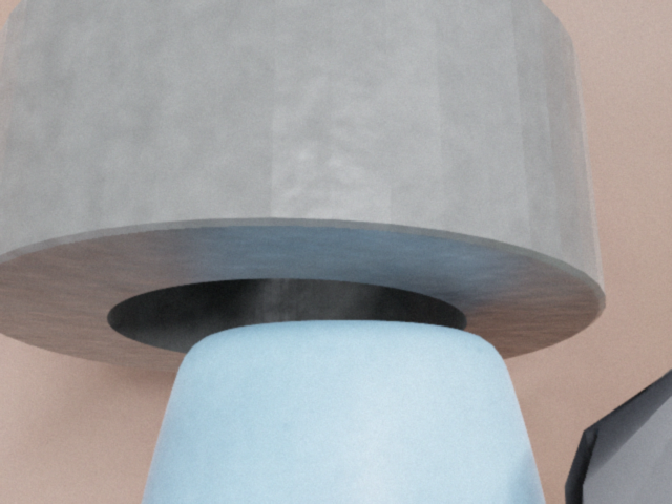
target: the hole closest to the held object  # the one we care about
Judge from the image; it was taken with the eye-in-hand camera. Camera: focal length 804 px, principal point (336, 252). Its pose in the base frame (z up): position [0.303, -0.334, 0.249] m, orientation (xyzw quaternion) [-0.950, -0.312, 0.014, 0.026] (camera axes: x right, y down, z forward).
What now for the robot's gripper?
Swing the held object's rear end 5 deg nearer to the camera, pivoting on its leading end. Move the held object 9.8 mm to the left and 13.4 mm further from the camera. Then slide it straight in.
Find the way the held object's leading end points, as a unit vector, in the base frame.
[-0.58, 0.79, -0.18]
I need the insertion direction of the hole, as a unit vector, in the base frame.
[-0.58, 0.77, -0.26]
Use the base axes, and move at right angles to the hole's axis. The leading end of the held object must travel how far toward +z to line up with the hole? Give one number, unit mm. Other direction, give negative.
-12.6
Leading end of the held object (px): (343, 337)
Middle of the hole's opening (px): (289, 328)
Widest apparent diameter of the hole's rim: 359 px
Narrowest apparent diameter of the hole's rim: 83 px
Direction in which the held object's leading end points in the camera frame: [0.00, -0.97, 0.24]
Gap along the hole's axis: 4.6 mm
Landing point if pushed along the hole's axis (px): (343, 311)
